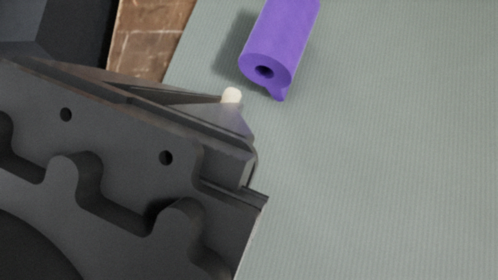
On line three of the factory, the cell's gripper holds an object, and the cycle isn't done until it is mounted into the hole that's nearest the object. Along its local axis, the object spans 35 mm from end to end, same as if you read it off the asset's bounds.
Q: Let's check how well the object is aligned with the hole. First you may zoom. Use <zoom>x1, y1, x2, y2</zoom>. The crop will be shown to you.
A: <zoom>190, 30, 290, 130</zoom>
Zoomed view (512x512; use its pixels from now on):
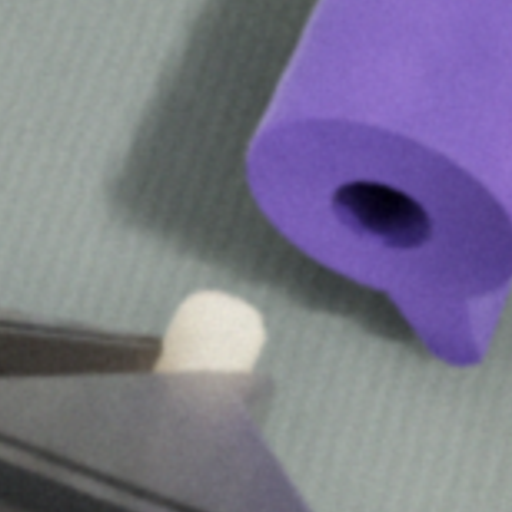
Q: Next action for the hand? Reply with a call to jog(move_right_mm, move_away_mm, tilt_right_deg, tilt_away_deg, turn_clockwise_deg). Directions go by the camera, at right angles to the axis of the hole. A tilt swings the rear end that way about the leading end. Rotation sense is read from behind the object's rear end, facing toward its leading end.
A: jog(9.1, -3.4, -1, -1, 0)
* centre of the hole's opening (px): (381, 216)
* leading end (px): (229, 307)
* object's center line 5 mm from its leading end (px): (208, 353)
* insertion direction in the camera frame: [0.36, -0.88, 0.31]
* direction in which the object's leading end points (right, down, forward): [0.36, -0.88, 0.30]
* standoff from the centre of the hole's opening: 13 mm
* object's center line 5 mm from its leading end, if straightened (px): (208, 353)
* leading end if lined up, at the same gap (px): (330, 334)
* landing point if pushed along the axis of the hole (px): (283, 191)
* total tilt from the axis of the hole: 1°
